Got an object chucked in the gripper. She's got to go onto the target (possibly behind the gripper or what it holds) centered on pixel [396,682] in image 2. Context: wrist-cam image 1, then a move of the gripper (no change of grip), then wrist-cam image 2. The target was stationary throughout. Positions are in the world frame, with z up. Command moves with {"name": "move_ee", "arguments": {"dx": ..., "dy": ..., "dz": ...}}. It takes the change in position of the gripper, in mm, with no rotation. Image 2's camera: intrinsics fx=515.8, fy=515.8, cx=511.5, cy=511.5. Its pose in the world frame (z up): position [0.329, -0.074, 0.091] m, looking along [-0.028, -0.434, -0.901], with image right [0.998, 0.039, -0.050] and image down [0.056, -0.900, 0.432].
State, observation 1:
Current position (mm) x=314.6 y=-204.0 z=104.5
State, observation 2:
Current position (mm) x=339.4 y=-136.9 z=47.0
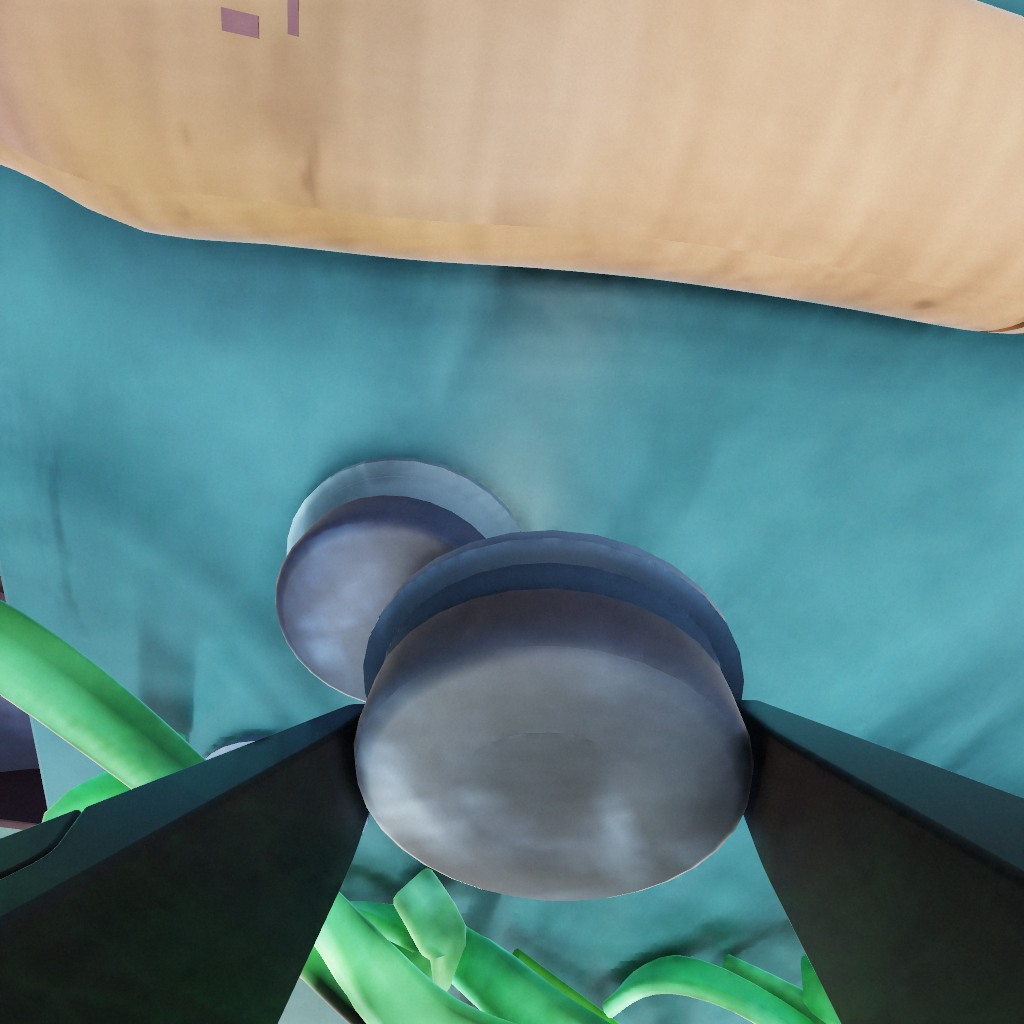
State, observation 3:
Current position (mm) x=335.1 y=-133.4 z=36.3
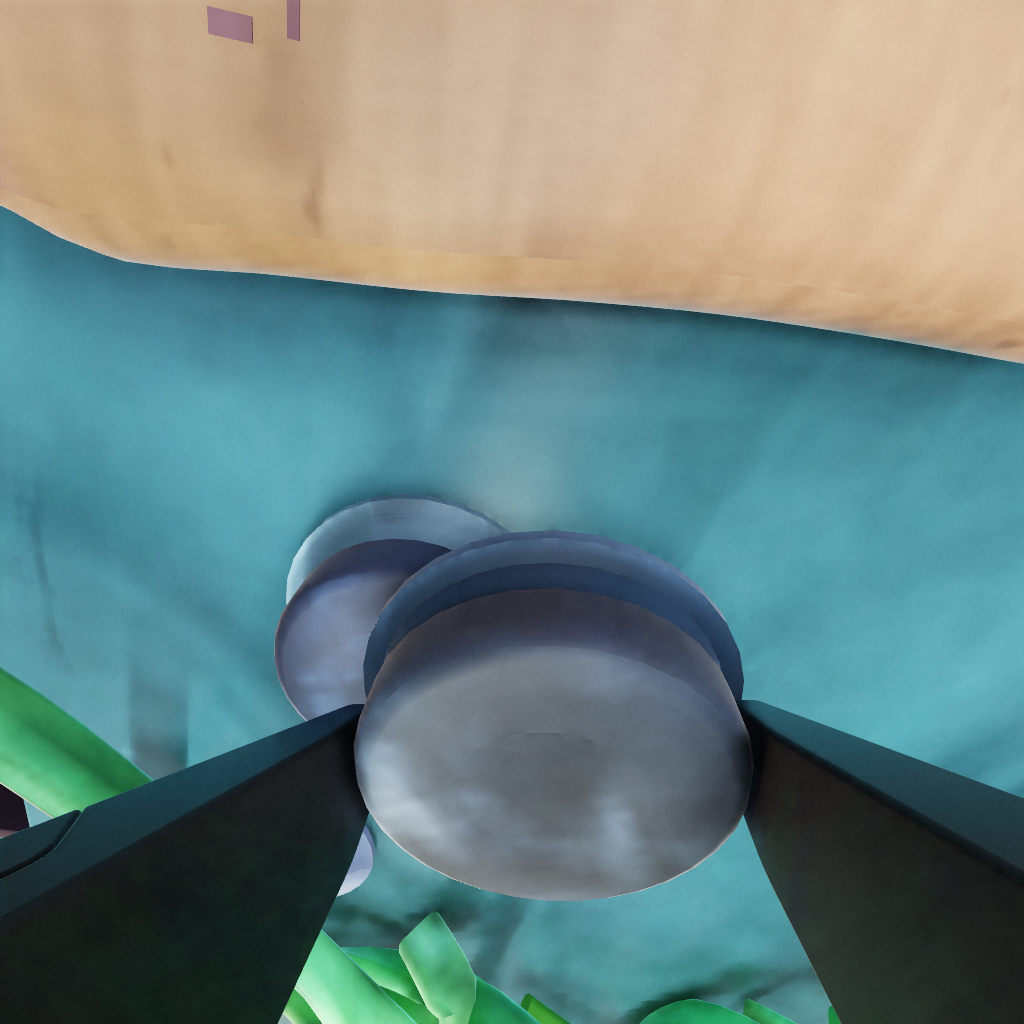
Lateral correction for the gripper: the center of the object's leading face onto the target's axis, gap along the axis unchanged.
{"name": "move_ee", "arguments": {"dx": -26.4, "dy": -10.0, "dz": 0.0}}
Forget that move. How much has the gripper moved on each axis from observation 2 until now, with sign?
x=-4.3 y=3.5 z=-10.7
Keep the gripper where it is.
{"name": "move_ee", "arguments": {"dx": 0.0, "dy": 0.0, "dz": 0.0}}
